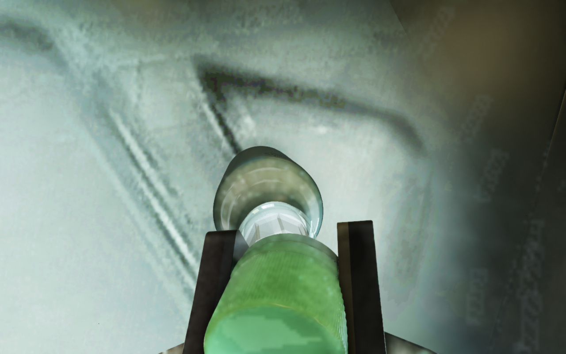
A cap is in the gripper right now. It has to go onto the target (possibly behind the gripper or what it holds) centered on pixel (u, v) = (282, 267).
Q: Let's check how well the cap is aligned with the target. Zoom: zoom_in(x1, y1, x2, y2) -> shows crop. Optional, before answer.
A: zoom_in(180, 134, 400, 354)
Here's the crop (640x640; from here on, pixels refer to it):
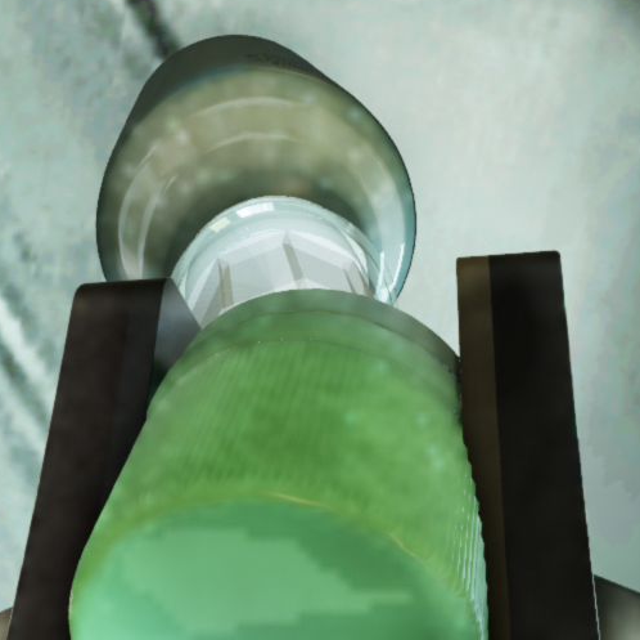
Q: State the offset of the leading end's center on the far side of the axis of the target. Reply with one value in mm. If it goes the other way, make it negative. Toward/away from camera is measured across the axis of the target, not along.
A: -3
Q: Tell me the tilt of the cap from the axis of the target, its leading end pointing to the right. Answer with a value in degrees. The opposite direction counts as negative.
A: +18
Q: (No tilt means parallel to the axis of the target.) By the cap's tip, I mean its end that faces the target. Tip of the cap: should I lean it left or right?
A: Left.
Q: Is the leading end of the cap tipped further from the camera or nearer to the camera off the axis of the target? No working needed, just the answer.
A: Nearer
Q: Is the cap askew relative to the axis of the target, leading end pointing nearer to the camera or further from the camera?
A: Nearer
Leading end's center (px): (326, 432)
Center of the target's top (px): (298, 389)
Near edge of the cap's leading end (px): (277, 289)
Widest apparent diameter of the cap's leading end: 328 px
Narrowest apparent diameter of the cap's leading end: 271 px
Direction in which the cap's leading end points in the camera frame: [0.17, -0.35, 0.92]
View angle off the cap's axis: 36 deg
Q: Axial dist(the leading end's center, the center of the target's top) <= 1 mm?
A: No
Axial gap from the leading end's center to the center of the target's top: 18 mm
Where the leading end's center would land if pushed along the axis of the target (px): (303, 356)
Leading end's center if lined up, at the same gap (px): (320, 471)
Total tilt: 20 deg
